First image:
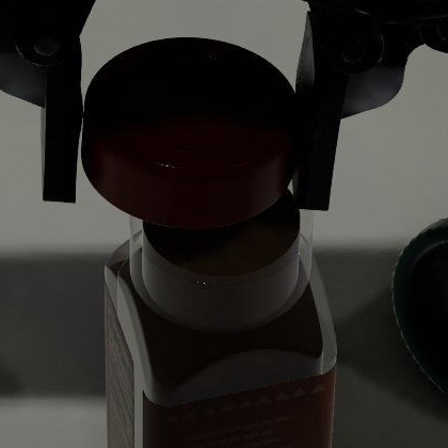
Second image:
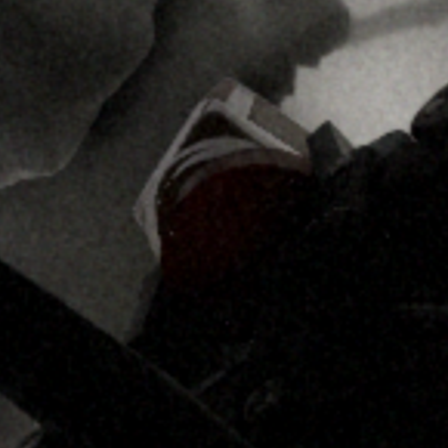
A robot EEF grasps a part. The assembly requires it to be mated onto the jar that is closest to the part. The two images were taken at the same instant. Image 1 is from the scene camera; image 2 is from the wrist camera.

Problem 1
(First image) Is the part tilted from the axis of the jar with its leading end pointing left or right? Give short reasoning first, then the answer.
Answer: Leading end at [188, 157]
10 mm back along its center line: [190, 120]
If it were straight, that would be at [188, 123]
The difference has a component of 2.6 px right
At about 4.89 px/mm, that's 2.6 / 4.89 = 0.5 mm
Its rear end leans asin(0.5 / 10) = 3° that way, so its leading end points left
Final answer: left

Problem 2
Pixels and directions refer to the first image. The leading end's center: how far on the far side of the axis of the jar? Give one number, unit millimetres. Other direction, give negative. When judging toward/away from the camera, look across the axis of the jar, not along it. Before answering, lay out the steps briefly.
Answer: The first image: leading end at [188, 157], jar at [221, 217]
The second image: leading end at [261, 238], jar at [222, 223]
Let g be the gap along the axis, d the offset away from the first image's camera, and s the offset to the right in the first image
s ≈ -7.1 mm
In the first image it looks 12.3 mm out along the axis: 0.68 g + 0.73 d + 0.01 s = 12.3
In the second image it looks 9.7 mm across the axis (right is positive): 0.83 d - 0.56 s = 9.7
Solving: g = 10.8 mm, d = 6.9 mm
Final answer: 6.9

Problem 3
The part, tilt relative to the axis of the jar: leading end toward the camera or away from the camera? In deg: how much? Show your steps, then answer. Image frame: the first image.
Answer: If it were straight, the part would be seen about 44° from end-on
It's seen about 48° from end-on
Its rear end leans 48 - 44 = 4° away from the camera, so its leading end points toward the camera
Final answer: toward, 4°
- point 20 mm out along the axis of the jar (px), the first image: [222, 150]
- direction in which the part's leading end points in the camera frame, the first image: [-0.03, 0.73, 0.68]
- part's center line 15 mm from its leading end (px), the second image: [260, 263]
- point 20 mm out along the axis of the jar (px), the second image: [215, 247]
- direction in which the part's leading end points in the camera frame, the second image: [-0.05, -0.38, 0.92]
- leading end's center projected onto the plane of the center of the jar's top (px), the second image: [262, 226]
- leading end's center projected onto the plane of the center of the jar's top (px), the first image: [187, 192]
